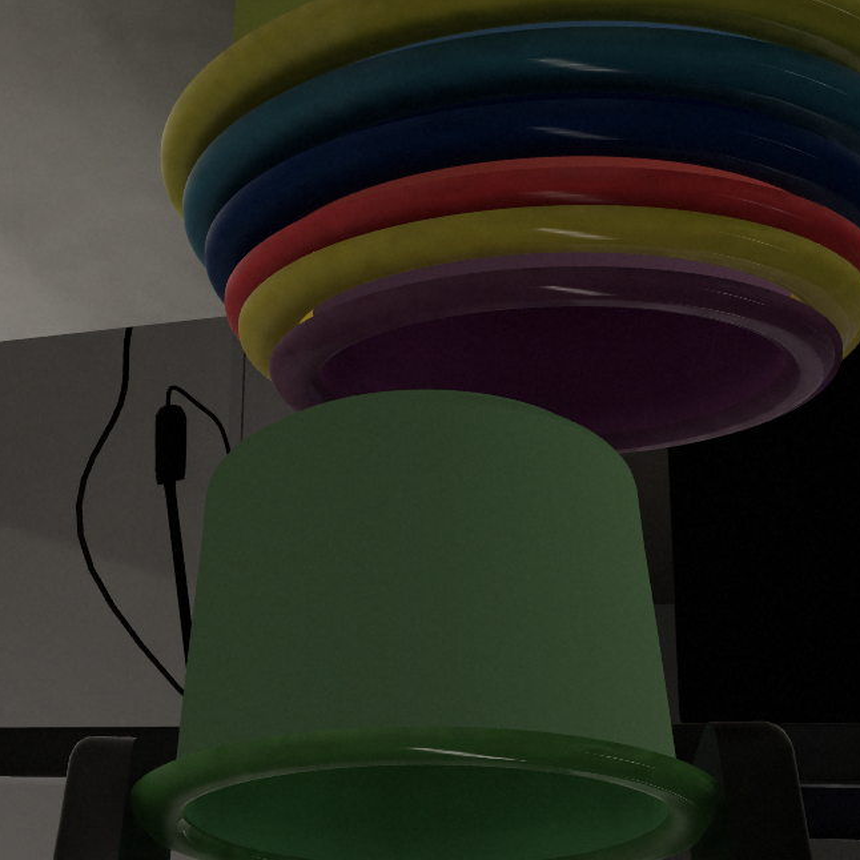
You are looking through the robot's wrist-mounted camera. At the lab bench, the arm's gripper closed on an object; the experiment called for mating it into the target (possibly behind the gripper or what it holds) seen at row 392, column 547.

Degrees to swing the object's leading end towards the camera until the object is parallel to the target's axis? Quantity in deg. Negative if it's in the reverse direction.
14

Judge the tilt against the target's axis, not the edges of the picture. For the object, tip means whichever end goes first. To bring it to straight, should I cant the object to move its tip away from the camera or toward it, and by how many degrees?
Tip toward the camera, 14°
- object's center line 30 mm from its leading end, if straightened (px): [418, 775]

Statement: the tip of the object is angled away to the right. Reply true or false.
false

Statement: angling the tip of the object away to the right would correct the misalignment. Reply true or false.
true
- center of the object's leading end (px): [419, 485]
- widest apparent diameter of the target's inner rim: 475 px
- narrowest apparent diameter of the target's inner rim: 138 px
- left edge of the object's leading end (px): [220, 491]
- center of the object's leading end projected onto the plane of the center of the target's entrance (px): [419, 394]
